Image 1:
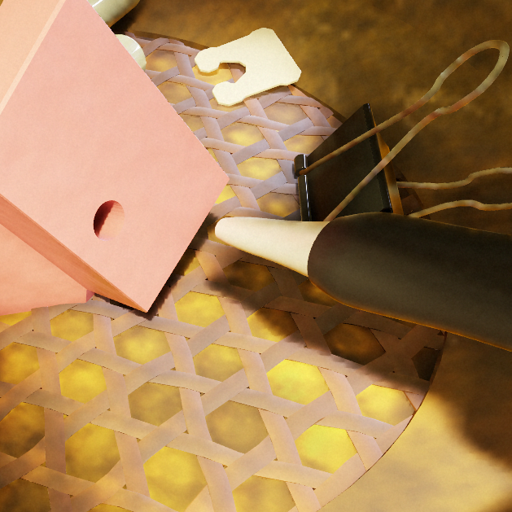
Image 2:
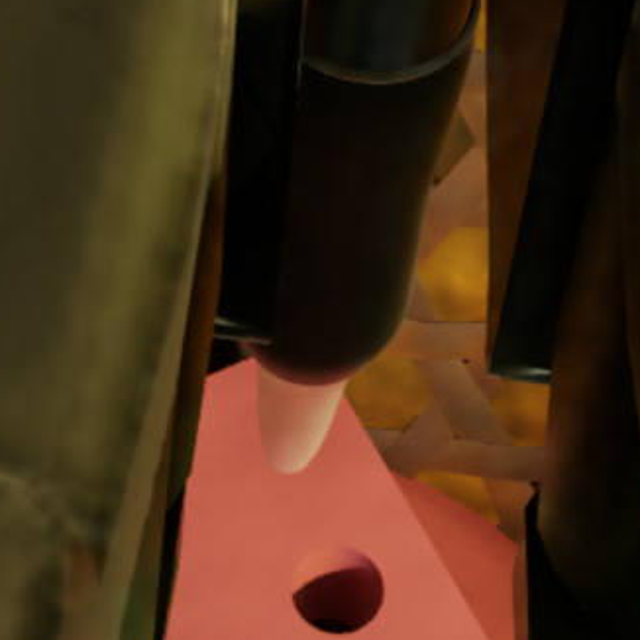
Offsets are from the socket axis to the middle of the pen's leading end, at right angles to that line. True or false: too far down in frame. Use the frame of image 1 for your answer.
False
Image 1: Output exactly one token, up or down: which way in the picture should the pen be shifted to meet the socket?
down
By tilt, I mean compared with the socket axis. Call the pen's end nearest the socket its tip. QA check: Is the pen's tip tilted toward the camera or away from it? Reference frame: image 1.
The tip is tilted 2° away from the camera.
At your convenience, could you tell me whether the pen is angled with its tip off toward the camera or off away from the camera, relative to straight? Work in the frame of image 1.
Away
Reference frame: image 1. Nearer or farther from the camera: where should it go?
nearer
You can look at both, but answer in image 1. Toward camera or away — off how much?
3.9 mm away from the camera.
